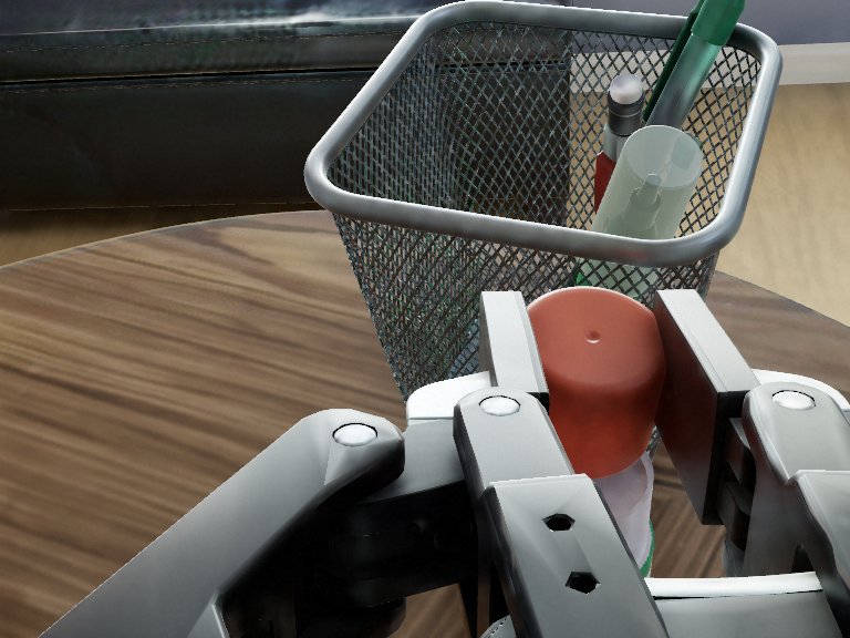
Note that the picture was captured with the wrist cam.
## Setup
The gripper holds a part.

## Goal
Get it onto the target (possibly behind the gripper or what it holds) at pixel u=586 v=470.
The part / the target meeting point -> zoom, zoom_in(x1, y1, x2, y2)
zoom_in(420, 280, 730, 590)
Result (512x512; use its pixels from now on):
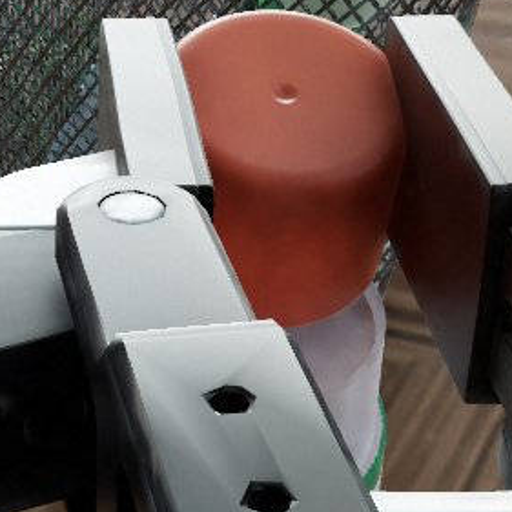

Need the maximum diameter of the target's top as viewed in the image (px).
220

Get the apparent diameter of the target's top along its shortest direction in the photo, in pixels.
174

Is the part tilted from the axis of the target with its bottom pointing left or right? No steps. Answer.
Left

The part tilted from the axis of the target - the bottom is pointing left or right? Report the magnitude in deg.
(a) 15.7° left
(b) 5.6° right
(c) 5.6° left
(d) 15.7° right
c

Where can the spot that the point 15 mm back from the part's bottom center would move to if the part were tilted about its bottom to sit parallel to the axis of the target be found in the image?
(262, 134)

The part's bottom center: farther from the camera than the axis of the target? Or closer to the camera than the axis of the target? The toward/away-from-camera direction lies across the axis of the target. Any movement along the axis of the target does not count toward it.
Farther

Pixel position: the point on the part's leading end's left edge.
(138, 216)

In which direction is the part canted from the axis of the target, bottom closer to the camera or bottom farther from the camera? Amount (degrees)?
0.8° farther

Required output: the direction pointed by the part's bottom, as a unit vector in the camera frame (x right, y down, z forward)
[-0.01, 0.70, 0.71]

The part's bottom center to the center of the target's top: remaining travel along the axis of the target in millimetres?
5 mm

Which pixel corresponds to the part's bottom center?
(259, 230)

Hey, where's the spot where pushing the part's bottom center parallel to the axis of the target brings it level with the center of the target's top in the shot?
(258, 261)

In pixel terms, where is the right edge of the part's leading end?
(381, 244)
